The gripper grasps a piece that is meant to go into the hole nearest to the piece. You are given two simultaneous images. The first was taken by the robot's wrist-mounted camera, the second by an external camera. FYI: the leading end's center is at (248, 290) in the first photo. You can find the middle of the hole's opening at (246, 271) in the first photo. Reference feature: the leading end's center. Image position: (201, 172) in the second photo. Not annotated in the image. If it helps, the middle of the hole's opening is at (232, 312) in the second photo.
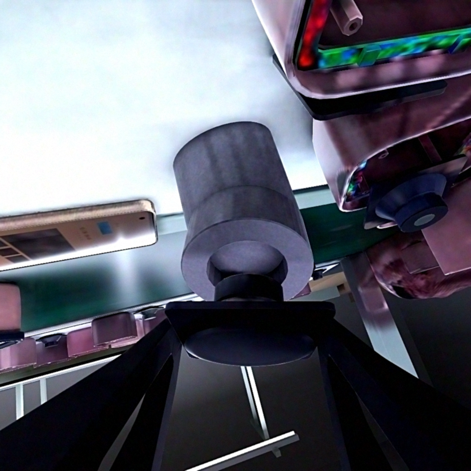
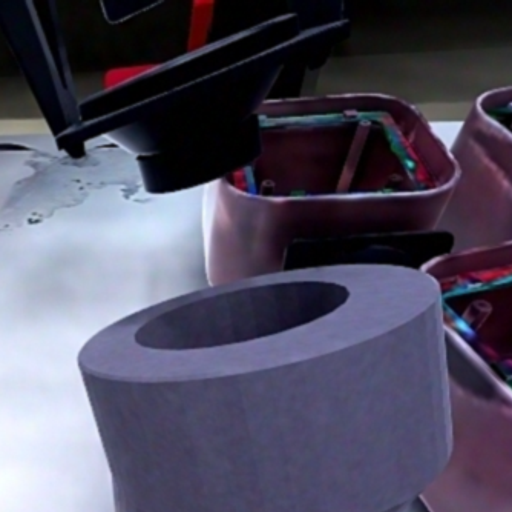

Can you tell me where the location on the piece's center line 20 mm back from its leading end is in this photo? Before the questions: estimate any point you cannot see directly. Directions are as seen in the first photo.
(249, 338)

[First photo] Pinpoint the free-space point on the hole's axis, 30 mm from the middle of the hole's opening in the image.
(248, 319)

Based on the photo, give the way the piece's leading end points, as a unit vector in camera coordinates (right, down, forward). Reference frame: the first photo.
[0.02, -0.79, 0.62]

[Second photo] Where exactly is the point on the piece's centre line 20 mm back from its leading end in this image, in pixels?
(182, 81)

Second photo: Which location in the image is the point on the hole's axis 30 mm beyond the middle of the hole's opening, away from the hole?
(203, 170)

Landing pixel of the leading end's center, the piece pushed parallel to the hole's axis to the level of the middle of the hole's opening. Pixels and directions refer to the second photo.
(226, 293)

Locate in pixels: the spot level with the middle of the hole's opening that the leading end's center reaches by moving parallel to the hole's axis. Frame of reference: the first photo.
(247, 241)

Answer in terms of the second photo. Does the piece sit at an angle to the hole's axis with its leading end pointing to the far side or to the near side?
far side

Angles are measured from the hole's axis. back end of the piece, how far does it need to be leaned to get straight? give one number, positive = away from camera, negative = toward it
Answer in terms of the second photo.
+12°

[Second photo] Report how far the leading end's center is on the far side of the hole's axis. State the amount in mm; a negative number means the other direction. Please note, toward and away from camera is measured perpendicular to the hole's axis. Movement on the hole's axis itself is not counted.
21

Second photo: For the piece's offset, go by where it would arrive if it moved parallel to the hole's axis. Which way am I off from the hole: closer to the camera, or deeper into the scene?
Deeper into the scene.

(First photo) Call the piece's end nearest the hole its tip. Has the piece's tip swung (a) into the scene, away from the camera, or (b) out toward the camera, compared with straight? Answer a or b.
b

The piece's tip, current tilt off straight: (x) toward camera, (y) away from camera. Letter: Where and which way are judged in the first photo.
x

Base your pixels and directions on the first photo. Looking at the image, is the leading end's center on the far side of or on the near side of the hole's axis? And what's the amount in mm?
near side, 21 mm

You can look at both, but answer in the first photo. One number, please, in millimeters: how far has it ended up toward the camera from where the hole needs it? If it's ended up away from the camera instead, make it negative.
+21 mm
